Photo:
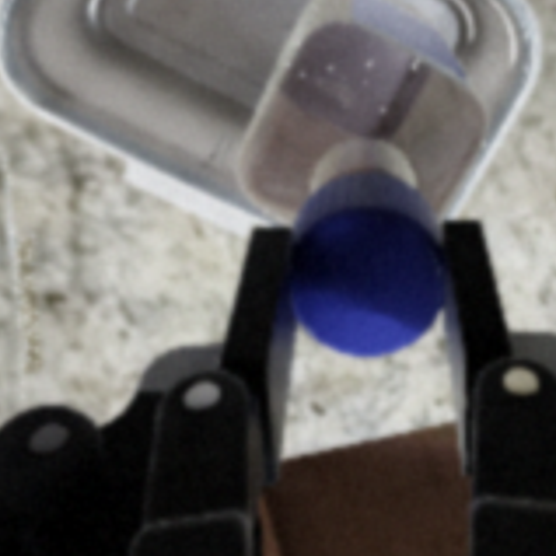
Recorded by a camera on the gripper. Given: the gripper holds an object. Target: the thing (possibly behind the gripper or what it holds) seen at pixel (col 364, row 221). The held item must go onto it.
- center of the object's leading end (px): [366, 244]
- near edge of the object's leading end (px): [364, 172]
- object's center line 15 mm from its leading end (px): [366, 281]
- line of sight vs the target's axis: 24°
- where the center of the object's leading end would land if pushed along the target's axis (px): [365, 212]
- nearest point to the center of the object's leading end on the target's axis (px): [365, 254]
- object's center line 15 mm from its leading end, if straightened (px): [368, 281]
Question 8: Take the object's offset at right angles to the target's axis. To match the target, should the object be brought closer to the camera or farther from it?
Farther
